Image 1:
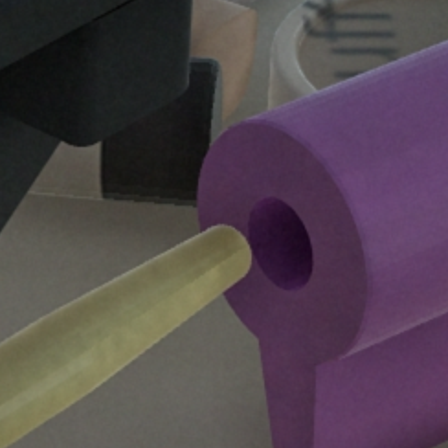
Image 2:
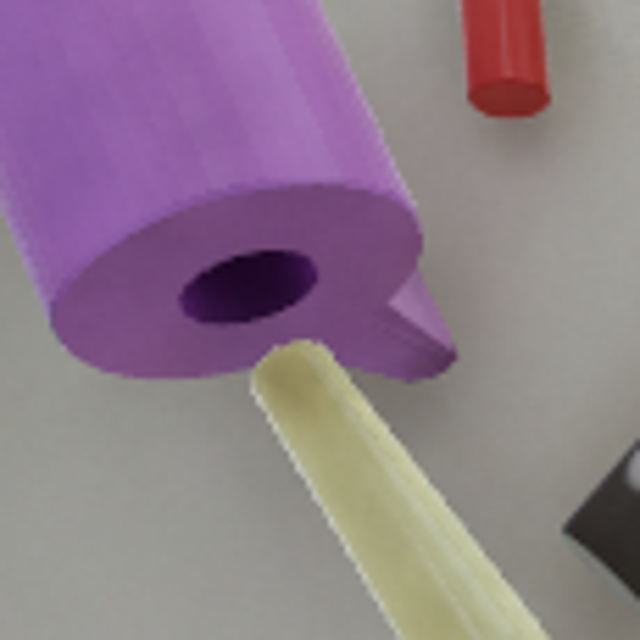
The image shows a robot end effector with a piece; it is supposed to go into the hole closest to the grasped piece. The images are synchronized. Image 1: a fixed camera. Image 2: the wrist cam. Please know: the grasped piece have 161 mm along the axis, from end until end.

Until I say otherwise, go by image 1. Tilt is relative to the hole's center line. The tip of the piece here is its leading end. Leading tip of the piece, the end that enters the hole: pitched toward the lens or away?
Away
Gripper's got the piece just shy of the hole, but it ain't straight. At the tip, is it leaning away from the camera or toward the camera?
Away
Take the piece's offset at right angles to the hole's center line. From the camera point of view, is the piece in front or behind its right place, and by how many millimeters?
In front, 2.7 mm
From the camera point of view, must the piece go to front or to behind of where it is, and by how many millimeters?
To behind, 2.7 mm
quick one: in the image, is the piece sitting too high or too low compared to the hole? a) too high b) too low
a
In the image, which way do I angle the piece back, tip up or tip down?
Tip down
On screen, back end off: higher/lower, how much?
Lower, 8°
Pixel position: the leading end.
[233, 248]
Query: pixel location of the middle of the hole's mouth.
[280, 244]
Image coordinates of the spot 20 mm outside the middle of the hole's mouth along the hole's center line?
[159, 294]
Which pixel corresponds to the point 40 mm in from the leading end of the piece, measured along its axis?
[22, 387]
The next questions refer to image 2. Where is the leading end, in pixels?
[282, 360]
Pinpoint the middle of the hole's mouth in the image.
[250, 288]
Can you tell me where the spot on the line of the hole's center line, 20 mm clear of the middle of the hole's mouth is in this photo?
[337, 485]
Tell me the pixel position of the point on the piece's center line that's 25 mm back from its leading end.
[446, 591]
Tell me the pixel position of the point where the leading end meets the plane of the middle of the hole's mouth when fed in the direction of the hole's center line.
[244, 271]
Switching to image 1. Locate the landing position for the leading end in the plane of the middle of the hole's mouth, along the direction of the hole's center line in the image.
[287, 225]
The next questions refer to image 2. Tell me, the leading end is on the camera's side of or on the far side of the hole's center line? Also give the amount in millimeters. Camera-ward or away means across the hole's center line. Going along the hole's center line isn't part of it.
camera's side, 3.2 mm
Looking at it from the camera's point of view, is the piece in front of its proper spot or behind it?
front
